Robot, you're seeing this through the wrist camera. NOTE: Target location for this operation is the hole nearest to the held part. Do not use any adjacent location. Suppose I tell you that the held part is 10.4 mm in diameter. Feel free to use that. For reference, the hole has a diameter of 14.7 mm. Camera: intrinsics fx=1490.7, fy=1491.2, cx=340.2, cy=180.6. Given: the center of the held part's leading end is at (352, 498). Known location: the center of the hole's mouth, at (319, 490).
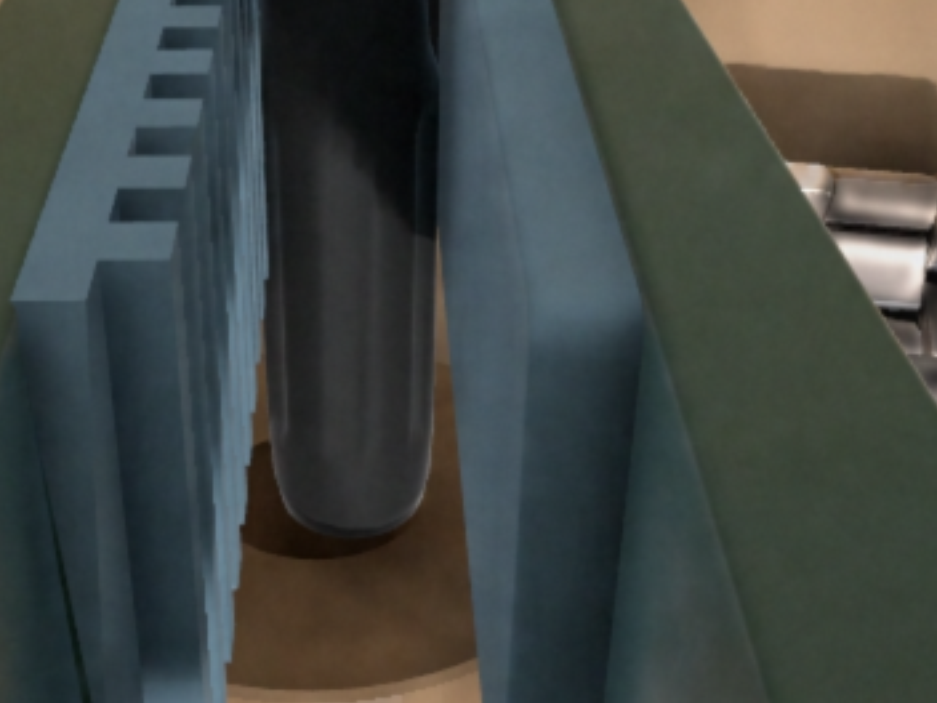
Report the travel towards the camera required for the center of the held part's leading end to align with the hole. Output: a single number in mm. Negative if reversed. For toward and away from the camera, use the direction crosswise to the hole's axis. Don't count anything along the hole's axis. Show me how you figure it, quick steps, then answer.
Leading end at (352, 498), hole at (319, 490)
Gap along the axis ≈ 2.5 mm
Pushed straight in, it lands at (353, 530)
Its miss has a component of 40.2 px towards the camera
Scale that way ≈ 9.02 px/mm
Offset = 40.2 / 9.02 = 4.5 mm
Answer: -4.5
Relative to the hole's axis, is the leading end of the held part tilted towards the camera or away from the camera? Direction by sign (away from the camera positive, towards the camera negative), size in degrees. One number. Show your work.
If it were straight, the held part would be seen about 54° from end-on
It's seen about 47° from end-on
Its back end leans 54 - 47 = 7° towards the camera, so its leading end points away from the camera
Answer: 7
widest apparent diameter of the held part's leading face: 144 px
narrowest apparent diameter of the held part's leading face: 101 px
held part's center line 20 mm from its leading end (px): (347, 244)
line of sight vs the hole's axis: 54 degrees
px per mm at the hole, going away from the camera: 8.7
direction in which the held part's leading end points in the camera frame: [0.02, 0.85, 0.52]
